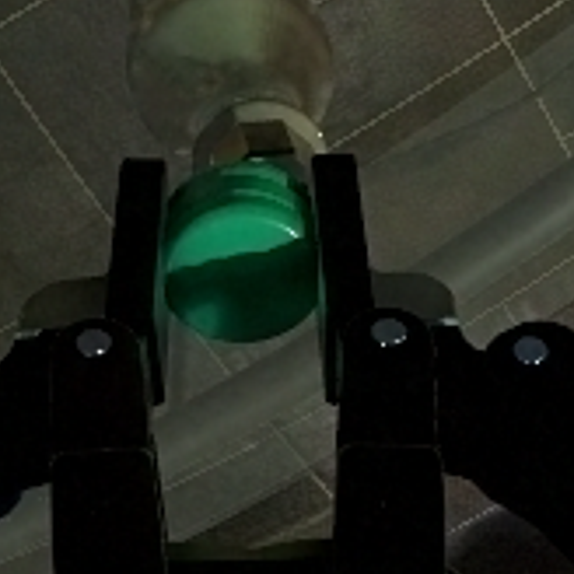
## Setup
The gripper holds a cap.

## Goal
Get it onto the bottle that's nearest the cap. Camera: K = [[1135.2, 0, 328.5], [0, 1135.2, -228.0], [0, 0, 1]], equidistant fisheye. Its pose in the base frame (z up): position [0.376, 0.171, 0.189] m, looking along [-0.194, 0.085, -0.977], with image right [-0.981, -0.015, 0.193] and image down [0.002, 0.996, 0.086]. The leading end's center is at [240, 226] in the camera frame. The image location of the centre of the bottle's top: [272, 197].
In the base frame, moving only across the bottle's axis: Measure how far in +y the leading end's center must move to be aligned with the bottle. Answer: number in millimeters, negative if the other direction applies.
3

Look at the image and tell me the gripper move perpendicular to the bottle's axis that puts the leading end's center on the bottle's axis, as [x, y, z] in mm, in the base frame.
[-7.6, 2.9, 0.0]

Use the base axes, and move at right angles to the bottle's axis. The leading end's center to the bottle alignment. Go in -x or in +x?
-x

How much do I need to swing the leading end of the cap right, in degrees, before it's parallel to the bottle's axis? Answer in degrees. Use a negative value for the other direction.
-6

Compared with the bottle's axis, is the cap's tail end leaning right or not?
No

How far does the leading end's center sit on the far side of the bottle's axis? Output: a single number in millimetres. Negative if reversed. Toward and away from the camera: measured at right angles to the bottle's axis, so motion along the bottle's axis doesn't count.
-5

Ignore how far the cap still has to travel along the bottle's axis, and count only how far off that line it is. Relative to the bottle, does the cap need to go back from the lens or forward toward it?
Back from the lens, 5 mm.

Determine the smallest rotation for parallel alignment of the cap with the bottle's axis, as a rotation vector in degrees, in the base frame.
[2, -6, 0]
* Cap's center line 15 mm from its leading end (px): [242, 274]
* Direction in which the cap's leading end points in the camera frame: [-0.09, -0.12, 0.99]
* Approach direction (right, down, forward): [-0.19, -0.09, 0.98]
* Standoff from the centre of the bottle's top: 16 mm
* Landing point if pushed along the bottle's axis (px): [229, 185]
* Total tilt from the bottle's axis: 6°
